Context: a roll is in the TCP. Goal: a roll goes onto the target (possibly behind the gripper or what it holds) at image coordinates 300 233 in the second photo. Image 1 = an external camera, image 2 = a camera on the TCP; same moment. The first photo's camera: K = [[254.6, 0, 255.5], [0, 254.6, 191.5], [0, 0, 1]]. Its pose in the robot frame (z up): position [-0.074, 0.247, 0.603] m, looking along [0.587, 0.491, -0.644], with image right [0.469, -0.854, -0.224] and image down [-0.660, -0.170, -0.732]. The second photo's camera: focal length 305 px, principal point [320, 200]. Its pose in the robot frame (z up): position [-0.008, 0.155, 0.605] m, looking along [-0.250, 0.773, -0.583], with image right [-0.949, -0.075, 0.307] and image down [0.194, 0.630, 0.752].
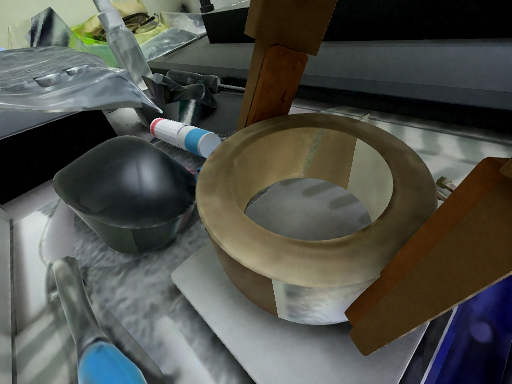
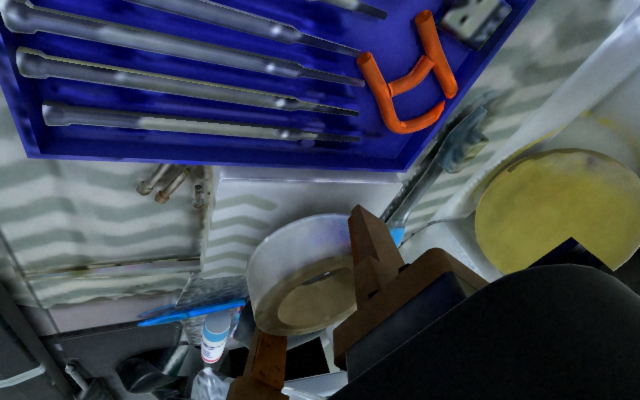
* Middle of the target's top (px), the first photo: [317, 246]
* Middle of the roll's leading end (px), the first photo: [304, 222]
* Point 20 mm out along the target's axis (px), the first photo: [311, 200]
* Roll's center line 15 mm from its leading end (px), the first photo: [305, 184]
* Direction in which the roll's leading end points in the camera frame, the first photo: [0.12, 0.69, 0.71]
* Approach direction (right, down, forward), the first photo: [0.22, 0.73, 0.64]
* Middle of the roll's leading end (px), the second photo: [309, 258]
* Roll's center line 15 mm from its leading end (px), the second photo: [321, 289]
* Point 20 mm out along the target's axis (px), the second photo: [313, 274]
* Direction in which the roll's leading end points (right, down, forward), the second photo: [-0.33, -0.66, 0.67]
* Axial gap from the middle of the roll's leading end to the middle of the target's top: 11.5 mm
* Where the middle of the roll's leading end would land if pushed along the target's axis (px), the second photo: [302, 236]
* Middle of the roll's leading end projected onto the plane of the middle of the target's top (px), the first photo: [308, 246]

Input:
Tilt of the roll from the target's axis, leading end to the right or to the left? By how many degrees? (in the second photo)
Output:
Left, 3°

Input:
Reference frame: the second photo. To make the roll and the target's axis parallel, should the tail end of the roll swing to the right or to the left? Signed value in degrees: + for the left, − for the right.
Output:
3

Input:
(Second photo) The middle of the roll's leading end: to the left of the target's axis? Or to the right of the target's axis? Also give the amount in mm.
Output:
Right, 0.4 mm

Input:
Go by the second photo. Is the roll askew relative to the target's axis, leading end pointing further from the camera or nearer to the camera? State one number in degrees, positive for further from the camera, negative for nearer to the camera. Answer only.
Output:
7

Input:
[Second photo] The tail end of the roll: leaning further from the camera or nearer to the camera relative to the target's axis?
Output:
Nearer

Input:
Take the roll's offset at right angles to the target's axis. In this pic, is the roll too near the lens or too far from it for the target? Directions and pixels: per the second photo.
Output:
Too far

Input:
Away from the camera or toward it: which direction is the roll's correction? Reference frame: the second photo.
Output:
Toward the camera.
